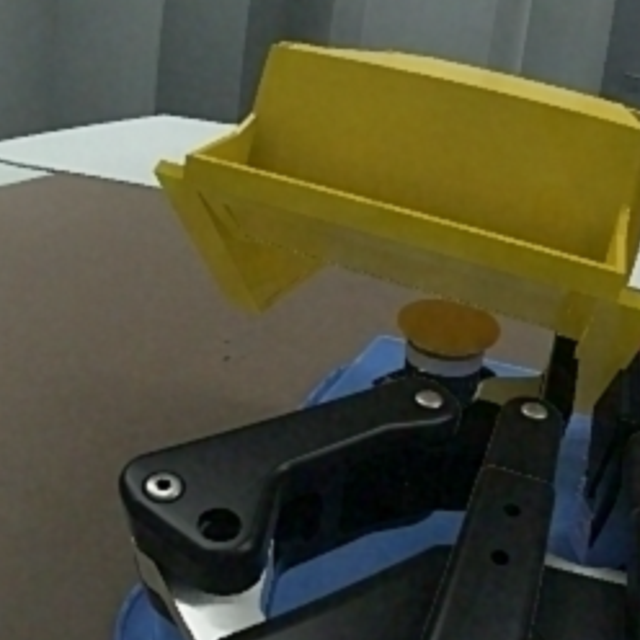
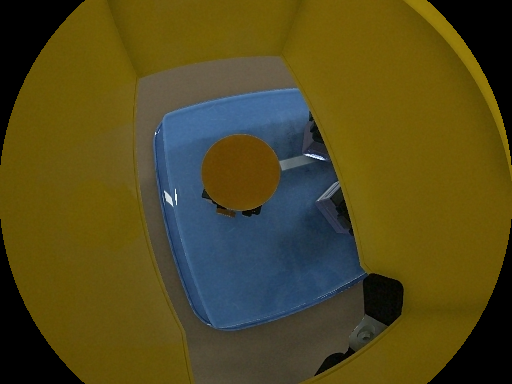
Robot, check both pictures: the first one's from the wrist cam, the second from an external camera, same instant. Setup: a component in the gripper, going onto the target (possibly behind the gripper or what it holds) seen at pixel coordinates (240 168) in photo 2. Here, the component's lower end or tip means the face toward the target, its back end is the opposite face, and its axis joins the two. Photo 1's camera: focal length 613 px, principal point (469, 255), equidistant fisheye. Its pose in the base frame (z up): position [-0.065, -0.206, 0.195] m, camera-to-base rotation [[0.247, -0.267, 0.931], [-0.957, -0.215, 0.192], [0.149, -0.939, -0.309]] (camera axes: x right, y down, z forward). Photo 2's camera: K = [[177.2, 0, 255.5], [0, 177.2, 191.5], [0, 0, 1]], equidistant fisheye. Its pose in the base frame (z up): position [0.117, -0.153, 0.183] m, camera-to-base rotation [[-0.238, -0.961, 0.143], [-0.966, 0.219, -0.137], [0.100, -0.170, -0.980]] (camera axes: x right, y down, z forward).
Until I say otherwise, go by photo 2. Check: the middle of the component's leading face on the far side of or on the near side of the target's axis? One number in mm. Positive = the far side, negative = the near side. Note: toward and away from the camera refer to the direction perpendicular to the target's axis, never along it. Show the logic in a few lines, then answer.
Photo 2: lower end at (235, 147), target at (240, 168)
Photo 1: lower end at (455, 279), target at (449, 315)
Let g be the gap along the axis, d the offset away from photo 2's camera, and s the offset to the right in photo 2
s ≈ -2.7 mm
In photo 2 it looks 8.7 mm out along the axis: 0.3 g + 0.95 d + 0.05 s = 8.7
In photo 1 it looks 13.4 mm out along the axis: 0.92 g + 0.36 d - 0.17 s = 13.4
Solving: g = 11.9 mm, d = 5.5 mm
=> 5.5
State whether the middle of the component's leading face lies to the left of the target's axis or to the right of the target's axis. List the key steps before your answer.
Lower end at (235, 147), target at (240, 168)
Gap along the axis ≈ 12.0 mm
Pushed straight on, it lands at (235, 157)
Its miss has a component of 5.5 px left
Scale that way ≈ 2.08 px/mm
Offset = 5.5 / 2.08 = 2.6 mm
=> Left
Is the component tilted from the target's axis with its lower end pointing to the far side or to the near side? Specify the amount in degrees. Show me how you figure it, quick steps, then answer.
Lower end at (235, 147)
30 mm back along its center line: (242, 101)
If it were straight, that would be at (234, 102)
The difference has a component of 1.2 px to the far side
At about 2.78 px/mm, that's 1.2 / 2.78 = 0.4 mm
Its back end leans asin(0.4 / 30) = 1° that way, so its lower end points to the near side
=> Near side, 1°
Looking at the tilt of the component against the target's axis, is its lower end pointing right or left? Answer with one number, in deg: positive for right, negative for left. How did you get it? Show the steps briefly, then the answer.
Lower end at (235, 147)
30 mm back along its center line: (242, 101)
If it were straight, that would be at (234, 102)
The difference has a component of 7.9 px right
At about 3.71 px/mm, that's 7.9 / 3.71 = 2.1 mm
Its back end leans asin(2.1 / 30) = 4° that way, so its lower end points left
=> -4
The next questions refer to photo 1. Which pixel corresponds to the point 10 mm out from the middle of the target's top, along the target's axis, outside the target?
(453, 290)
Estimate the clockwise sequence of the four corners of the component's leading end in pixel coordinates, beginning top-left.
(226, 304), (383, 204), (596, 263), (590, 419)
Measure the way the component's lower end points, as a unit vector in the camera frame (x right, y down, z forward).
[-0.22, 0.92, 0.32]
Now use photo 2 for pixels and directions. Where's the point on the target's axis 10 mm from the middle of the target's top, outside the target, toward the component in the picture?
(241, 161)
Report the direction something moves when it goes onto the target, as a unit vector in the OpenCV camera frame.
[-0.10, 0.17, 0.98]
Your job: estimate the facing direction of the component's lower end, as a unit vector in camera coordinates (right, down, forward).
[-0.17, 0.18, 0.97]
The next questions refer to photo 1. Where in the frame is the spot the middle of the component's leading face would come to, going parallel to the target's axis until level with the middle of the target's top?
(450, 308)
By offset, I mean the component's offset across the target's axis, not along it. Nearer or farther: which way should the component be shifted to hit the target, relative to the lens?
Nearer
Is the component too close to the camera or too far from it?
Too far
